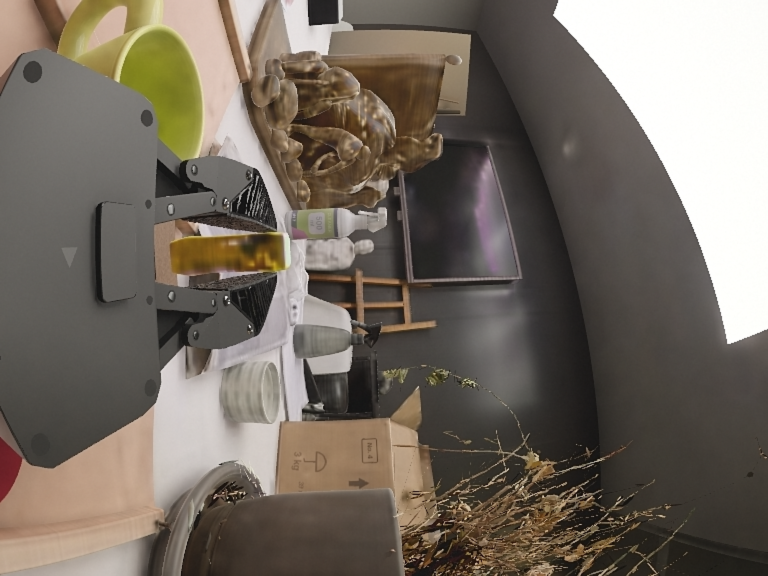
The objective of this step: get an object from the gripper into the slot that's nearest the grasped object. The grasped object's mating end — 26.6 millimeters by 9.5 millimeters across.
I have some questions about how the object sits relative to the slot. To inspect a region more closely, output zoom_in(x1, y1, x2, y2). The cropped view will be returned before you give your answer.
zoom_in(140, 160, 320, 340)
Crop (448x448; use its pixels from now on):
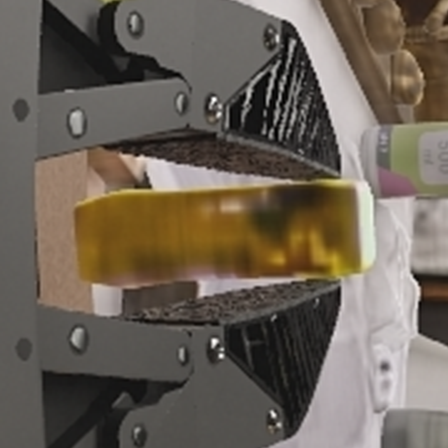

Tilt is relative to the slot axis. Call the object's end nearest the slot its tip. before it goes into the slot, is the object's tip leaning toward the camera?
no

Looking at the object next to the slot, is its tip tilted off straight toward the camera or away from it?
Its tip is tilted off away from the camera.

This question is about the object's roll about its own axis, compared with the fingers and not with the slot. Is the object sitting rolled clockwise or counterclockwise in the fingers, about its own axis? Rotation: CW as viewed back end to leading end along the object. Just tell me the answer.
counterclockwise

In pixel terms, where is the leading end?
[83, 242]

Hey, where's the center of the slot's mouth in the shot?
[24, 249]

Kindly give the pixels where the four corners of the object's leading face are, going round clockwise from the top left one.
[69, 204], [89, 201], [96, 278], [77, 283]

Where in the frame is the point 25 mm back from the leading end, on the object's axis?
[146, 237]

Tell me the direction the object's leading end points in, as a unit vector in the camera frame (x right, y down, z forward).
[-0.99, 0.00, 0.14]

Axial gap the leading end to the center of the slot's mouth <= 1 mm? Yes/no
no

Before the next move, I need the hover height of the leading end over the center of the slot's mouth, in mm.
21

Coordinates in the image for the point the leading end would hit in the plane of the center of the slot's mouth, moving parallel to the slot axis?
[27, 247]

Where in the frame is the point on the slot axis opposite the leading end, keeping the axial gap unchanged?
[80, 244]

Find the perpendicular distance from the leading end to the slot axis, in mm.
2
